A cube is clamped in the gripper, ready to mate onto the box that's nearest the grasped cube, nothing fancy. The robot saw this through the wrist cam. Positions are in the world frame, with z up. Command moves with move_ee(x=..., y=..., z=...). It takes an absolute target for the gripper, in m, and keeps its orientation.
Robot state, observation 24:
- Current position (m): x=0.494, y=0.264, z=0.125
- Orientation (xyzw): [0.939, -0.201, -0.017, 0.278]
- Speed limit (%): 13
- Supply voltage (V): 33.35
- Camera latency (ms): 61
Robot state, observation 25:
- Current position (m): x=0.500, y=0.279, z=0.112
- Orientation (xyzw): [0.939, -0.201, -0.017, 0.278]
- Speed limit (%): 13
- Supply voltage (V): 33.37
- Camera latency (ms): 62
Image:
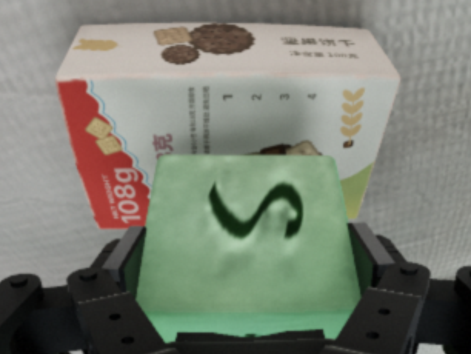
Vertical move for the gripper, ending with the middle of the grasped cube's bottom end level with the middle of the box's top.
move_ee(x=0.500, y=0.279, z=0.088)
